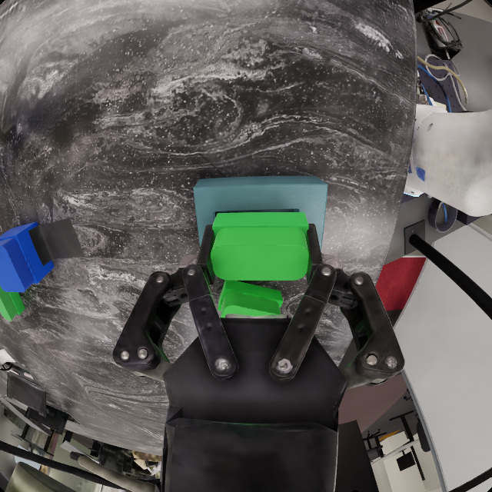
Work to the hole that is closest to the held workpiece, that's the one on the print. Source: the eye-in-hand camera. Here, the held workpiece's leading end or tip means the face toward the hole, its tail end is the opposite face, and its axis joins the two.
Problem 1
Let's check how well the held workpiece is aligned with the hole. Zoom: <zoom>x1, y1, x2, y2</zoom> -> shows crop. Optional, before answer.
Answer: <zoom>180, 130, 350, 300</zoom>
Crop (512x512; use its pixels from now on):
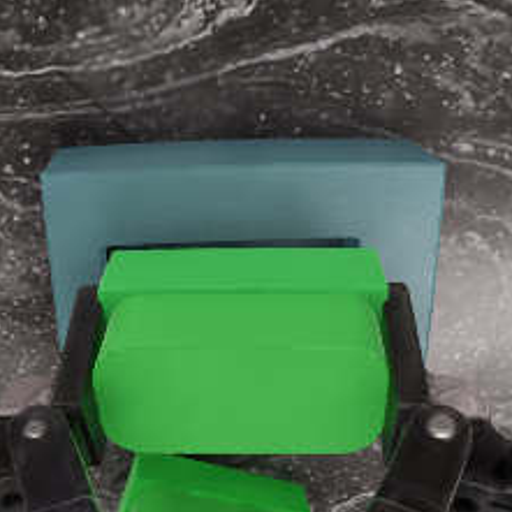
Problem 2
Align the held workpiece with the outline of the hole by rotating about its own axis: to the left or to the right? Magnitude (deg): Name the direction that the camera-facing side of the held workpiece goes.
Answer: 1 degree right
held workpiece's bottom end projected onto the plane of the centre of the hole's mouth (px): [241, 287]
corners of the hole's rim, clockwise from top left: [98, 246], [360, 237], [352, 358], [109, 369]
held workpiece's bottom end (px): [245, 304]
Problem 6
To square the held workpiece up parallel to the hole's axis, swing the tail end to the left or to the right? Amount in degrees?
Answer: 8 degrees right
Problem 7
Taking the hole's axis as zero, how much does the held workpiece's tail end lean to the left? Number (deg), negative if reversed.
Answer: +8
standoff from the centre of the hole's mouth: 11 mm
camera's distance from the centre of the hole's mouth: 18.7 cm
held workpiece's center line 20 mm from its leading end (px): [243, 351]
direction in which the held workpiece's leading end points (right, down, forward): [0.08, -0.57, 0.82]
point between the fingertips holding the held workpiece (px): [244, 295]
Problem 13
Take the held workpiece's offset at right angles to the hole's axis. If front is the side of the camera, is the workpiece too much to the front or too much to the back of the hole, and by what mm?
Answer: Too much to the front, 4 mm.
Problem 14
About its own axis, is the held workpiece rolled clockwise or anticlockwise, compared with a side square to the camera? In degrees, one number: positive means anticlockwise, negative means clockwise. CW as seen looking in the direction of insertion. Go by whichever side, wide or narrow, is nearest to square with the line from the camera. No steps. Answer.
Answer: +3
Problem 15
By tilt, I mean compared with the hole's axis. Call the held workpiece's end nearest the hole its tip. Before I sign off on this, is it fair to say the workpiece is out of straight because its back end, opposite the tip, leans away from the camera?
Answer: Yes
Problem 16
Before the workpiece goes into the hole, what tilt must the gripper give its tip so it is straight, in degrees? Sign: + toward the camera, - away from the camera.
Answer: -6°
